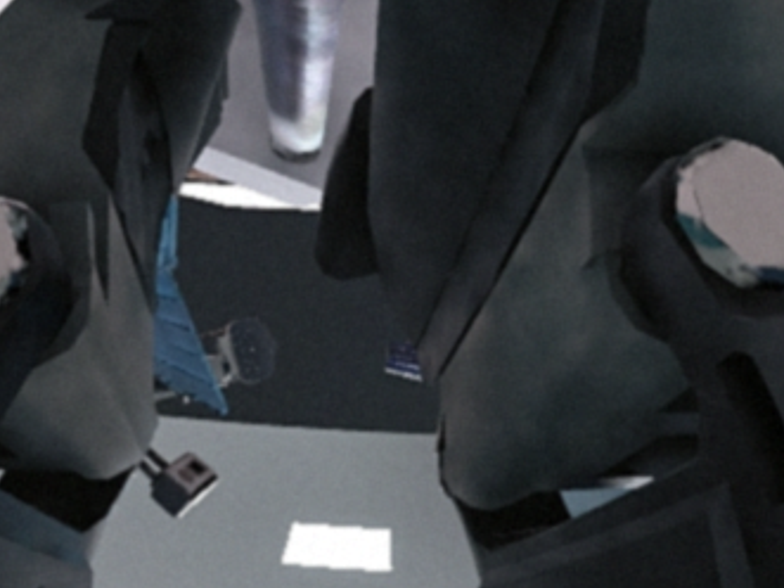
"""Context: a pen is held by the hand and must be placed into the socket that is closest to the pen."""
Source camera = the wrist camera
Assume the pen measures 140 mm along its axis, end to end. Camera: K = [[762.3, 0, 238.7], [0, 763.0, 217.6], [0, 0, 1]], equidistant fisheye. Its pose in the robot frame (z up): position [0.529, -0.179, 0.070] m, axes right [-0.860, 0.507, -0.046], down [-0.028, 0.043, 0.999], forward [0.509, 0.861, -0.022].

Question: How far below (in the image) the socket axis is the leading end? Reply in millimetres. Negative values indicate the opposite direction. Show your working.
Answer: Leading end at [296, 145], socket at [294, 146]
Gap along the axis ≈ 2.2 mm
Pushed straight in, it lands at [294, 146]
Its miss has a component of 0.4 px toward the bottom of the picture
Scale that way ≈ 4.55 px/mm
Offset = 0.4 / 4.55 = 0.1 mm
Answer: 0.1
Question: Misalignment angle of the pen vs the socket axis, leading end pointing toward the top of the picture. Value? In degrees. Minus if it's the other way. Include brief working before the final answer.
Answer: Leading end at [296, 145]
50 mm back along its center line: [295, 74]
If it were straight, that would be at [364, 110]
The difference has a component of 35.2 px toward the top of the picture
At about 6.46 px/mm, that's 35.2 / 6.46 = 5.4 mm
Its back end leans asin(5.4 / 50) = 6° that way, so its leading end points toward the bottom of the picture
Answer: -6
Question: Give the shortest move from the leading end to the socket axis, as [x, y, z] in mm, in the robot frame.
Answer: [0.0, 0.0, -0.1]
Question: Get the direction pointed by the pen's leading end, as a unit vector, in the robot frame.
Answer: [0.43, 0.90, 0.10]
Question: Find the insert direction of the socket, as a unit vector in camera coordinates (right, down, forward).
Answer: [-0.13, 0.02, 0.99]
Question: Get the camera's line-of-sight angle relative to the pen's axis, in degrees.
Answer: 13 degrees
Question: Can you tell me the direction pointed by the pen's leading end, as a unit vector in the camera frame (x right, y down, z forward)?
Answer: [0.08, 0.12, 0.99]
